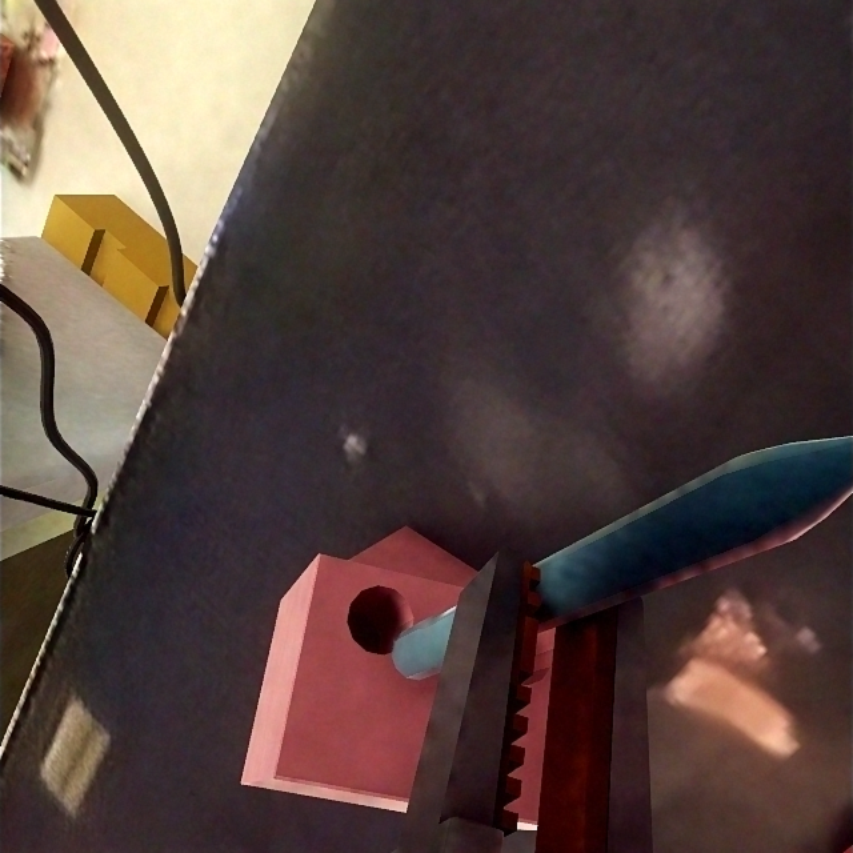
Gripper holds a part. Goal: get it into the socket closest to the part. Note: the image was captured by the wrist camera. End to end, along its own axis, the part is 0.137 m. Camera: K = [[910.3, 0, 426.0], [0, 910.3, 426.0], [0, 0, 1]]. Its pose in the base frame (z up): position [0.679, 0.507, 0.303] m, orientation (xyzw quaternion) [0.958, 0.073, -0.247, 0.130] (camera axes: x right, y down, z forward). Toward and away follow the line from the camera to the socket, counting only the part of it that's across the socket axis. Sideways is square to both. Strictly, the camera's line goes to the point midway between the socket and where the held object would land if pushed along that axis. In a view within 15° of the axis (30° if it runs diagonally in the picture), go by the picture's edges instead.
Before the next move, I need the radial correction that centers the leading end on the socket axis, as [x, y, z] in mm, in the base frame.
[-7.3, 7.2, -0.4]

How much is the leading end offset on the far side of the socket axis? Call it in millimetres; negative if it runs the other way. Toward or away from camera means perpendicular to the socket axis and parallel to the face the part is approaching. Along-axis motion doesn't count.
0.6

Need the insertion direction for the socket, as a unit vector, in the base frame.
[-0.59, -0.62, -0.52]

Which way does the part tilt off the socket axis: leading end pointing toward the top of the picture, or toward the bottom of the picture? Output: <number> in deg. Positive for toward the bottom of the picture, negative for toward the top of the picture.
-1

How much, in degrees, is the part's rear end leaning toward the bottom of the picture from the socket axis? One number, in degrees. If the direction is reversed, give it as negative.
1

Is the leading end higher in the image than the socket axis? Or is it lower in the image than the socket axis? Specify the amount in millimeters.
10.3 mm lower

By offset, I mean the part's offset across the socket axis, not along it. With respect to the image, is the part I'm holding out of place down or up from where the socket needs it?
down
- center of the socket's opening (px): [380, 619]
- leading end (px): [414, 654]
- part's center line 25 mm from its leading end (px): [452, 637]
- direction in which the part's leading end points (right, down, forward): [-0.31, 0.35, 0.88]
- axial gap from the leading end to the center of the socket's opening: 6.8 mm
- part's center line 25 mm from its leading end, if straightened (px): [451, 635]
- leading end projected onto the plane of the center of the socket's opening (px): [405, 658]
